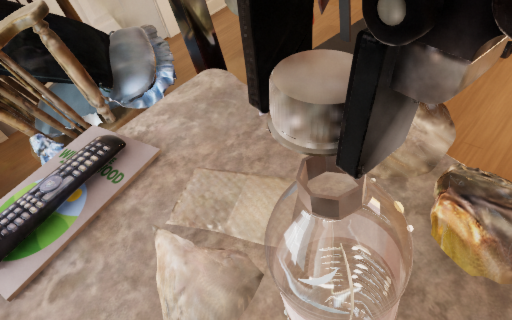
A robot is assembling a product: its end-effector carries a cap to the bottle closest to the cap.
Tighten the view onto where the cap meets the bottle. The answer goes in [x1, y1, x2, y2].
[230, 20, 480, 270]
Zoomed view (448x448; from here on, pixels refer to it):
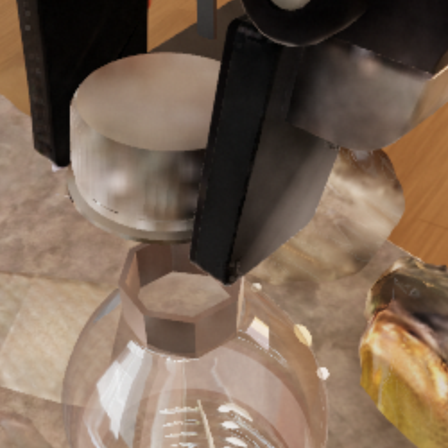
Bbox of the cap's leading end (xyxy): [66, 127, 256, 245]
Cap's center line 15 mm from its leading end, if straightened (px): (152, 102)
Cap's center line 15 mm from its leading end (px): (166, 100)
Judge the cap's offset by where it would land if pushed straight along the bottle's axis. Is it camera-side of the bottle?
Yes.
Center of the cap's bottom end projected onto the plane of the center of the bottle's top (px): (168, 279)
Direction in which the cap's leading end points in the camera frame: [0.06, 0.70, 0.71]
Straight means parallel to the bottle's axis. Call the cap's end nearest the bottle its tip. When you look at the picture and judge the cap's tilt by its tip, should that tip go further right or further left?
The tip should go further right.
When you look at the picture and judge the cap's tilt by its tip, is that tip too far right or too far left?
The tip is too far left.
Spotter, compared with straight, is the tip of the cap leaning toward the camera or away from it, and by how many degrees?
Toward the camera, 2°
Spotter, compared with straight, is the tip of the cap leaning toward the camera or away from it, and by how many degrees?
Toward the camera, 2°
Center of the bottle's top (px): (180, 272)
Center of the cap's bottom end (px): (159, 180)
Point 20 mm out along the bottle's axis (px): (175, 196)
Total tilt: 8°
